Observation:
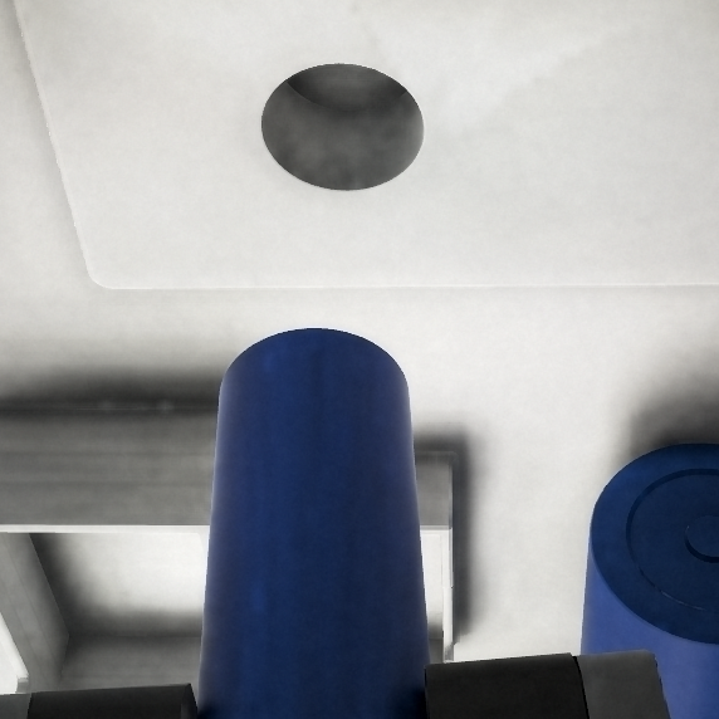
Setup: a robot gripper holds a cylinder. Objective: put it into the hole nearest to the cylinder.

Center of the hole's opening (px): [342, 130]
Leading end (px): [314, 396]
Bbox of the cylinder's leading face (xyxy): [219, 324, 408, 462]
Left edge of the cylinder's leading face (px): [219, 392]
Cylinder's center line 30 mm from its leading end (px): [315, 694]
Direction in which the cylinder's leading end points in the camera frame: [-0.03, -0.64, 0.77]
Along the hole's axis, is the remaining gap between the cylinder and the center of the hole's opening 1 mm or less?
No
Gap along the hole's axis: 37.7 mm
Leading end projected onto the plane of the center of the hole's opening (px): [338, 115]
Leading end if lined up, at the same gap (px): [320, 411]
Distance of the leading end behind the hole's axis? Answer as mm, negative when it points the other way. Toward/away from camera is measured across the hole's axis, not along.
-2.0
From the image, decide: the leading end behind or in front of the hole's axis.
In front
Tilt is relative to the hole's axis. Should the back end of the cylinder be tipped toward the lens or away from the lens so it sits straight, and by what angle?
Away from the lens, 8°
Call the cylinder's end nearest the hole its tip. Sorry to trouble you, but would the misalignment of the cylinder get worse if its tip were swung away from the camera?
Yes
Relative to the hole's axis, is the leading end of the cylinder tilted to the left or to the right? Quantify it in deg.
Left, 3°
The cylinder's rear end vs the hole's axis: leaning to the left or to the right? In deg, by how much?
Right, 3°
